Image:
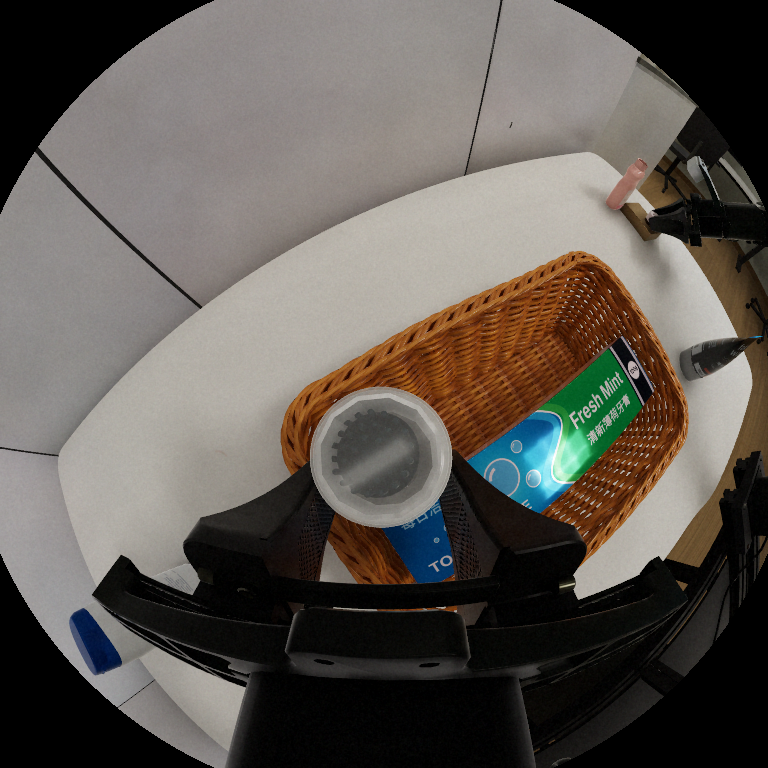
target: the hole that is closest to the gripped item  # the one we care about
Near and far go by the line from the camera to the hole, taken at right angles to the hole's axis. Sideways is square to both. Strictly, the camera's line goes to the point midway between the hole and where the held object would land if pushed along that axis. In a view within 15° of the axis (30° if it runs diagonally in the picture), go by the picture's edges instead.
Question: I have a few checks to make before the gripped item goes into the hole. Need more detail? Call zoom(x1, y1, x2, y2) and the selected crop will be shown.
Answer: zoom(590, 170, 690, 270)
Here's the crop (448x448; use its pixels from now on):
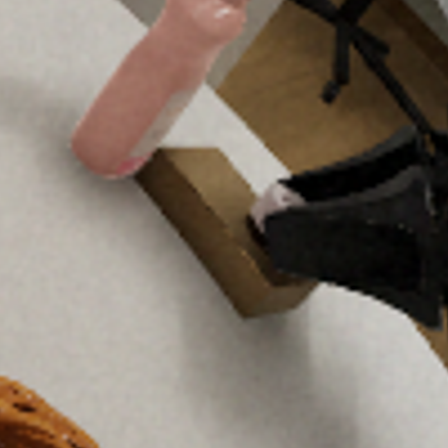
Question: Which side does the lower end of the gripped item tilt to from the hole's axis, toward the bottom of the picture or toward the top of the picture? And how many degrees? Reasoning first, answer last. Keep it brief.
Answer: Lower end at (275, 232)
10 mm back along its center line: (289, 216)
If it were straight, that would be at (289, 216)
The difference has a component of 0.5 px toward the top of the picture
At about 2.74 px/mm, that's 0.5 / 2.74 = 0.2 mm
Its top leans asin(0.2 / 10) = 1° that way, so its lower end points toward the bottom of the picture
Final answer: 1° down
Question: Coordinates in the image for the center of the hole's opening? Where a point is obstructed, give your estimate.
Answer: (269, 241)
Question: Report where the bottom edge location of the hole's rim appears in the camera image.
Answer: (293, 268)
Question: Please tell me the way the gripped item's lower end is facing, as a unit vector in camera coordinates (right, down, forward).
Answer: [0.04, 0.24, 0.97]
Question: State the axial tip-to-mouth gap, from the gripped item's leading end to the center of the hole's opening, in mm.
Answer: 9.7
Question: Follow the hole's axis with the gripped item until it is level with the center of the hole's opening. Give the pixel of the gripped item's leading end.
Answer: (261, 246)
